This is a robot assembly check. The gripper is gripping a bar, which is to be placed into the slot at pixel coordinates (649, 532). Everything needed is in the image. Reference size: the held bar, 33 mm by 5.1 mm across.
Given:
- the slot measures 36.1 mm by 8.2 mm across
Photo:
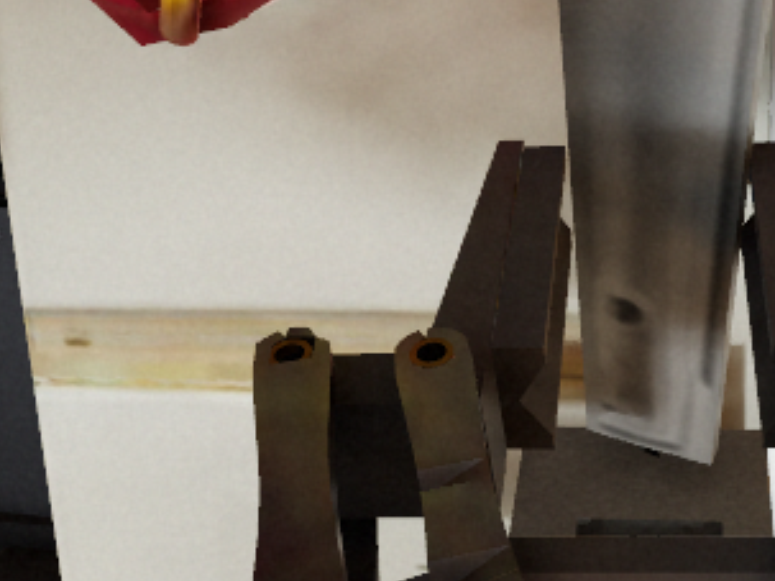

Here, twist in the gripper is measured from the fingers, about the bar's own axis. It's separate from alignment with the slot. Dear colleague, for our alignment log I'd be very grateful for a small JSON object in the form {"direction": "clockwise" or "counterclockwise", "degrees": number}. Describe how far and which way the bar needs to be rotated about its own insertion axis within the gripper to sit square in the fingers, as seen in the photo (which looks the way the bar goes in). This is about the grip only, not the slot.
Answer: {"direction": "counterclockwise", "degrees": 19}

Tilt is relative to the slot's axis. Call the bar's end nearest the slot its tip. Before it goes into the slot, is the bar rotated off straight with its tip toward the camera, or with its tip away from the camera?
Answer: It's rotated with its tip away from the camera.

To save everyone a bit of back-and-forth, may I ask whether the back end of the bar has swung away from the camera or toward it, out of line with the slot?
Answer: Toward

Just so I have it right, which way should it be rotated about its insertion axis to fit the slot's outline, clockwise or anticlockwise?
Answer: Anticlockwise

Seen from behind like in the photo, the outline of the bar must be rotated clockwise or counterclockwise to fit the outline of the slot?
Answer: counterclockwise

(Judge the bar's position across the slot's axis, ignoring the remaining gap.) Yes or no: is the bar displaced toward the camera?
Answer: No

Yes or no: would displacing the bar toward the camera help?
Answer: Yes
